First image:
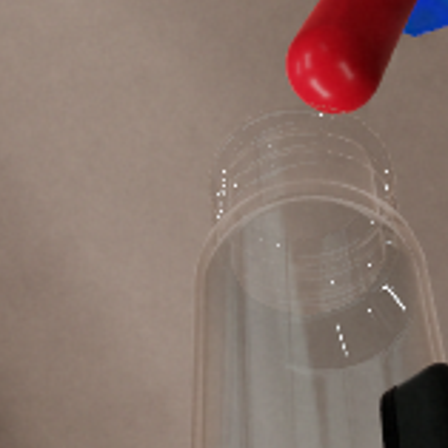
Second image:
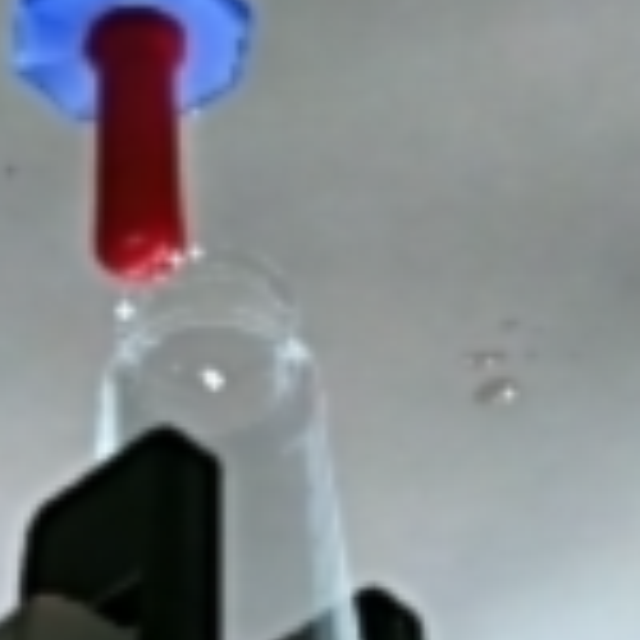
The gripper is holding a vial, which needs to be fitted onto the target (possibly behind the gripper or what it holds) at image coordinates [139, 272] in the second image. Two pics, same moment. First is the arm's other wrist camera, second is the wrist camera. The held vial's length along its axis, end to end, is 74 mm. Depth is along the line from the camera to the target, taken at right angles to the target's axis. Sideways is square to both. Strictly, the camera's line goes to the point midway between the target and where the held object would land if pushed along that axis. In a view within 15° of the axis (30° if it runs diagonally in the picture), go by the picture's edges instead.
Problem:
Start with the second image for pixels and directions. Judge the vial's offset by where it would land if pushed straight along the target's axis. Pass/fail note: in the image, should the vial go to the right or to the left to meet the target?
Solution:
To the left

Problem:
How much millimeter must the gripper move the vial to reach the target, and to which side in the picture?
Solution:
8.8 mm to the left

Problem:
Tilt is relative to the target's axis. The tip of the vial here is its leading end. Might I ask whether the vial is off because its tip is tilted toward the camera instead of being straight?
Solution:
No
